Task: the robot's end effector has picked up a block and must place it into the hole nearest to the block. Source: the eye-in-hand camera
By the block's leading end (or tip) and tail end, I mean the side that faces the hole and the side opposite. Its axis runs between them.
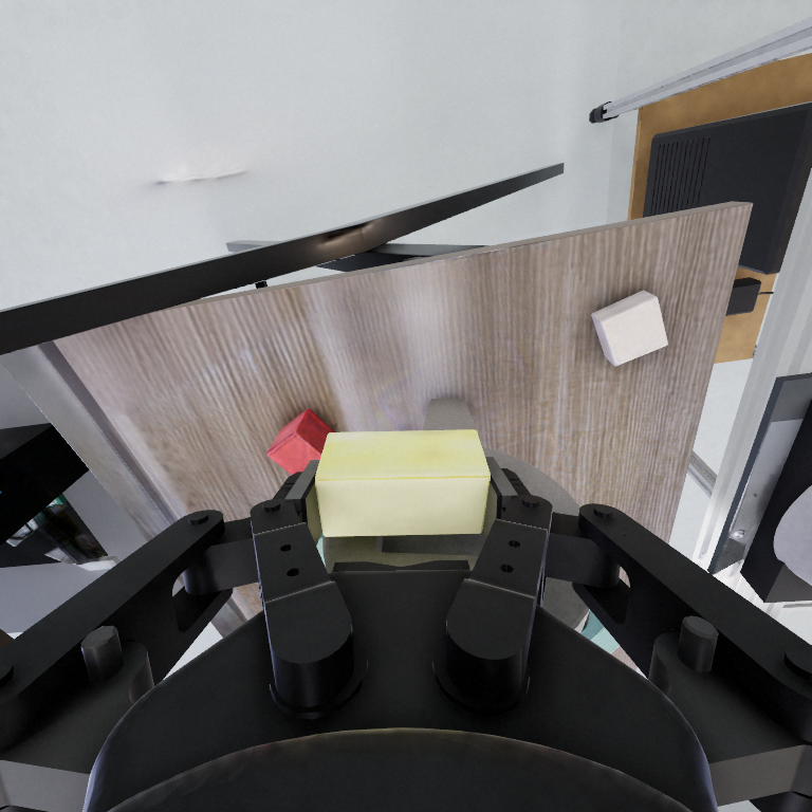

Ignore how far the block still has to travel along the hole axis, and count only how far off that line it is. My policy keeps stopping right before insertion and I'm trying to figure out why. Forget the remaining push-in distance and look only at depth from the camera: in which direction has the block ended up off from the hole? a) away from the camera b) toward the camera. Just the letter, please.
b
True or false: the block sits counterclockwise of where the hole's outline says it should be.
True.
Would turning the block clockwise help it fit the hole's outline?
Yes.
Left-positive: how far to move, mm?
-22.2 mm
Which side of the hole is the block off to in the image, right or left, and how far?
Left, 22.2 mm
